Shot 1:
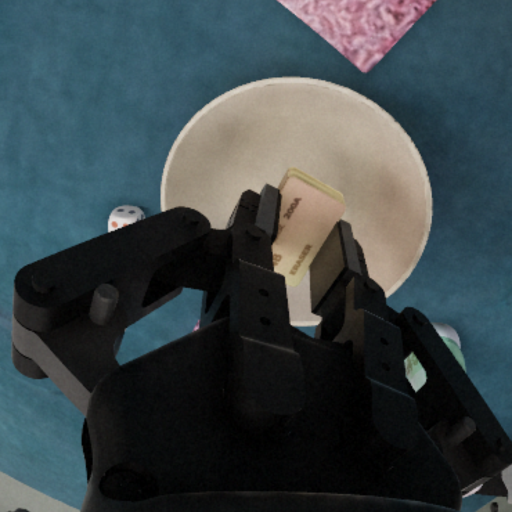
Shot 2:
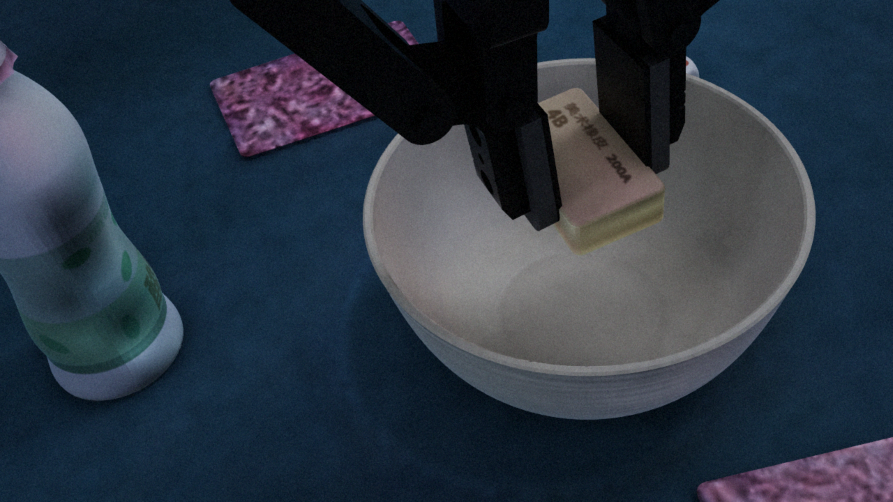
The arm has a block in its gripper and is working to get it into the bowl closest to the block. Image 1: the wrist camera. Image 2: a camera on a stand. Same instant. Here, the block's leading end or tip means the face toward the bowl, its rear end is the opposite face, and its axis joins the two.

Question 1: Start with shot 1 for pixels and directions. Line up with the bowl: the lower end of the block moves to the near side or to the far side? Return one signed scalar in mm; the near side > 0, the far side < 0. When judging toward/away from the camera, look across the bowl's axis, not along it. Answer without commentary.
+0.2
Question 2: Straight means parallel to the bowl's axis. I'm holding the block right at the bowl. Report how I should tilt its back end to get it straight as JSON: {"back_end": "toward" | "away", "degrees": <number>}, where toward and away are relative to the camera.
{"back_end": "away", "degrees": 3}
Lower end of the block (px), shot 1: [293, 221]
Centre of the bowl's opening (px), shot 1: [292, 218]
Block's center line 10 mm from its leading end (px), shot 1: [293, 232]
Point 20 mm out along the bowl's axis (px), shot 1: [287, 241]
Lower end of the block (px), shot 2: [579, 185]
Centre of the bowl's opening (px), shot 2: [581, 191]
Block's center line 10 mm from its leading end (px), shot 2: [578, 159]
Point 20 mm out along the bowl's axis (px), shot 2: [581, 132]
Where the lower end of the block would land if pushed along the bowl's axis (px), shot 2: [579, 191]
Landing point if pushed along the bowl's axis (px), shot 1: [293, 219]
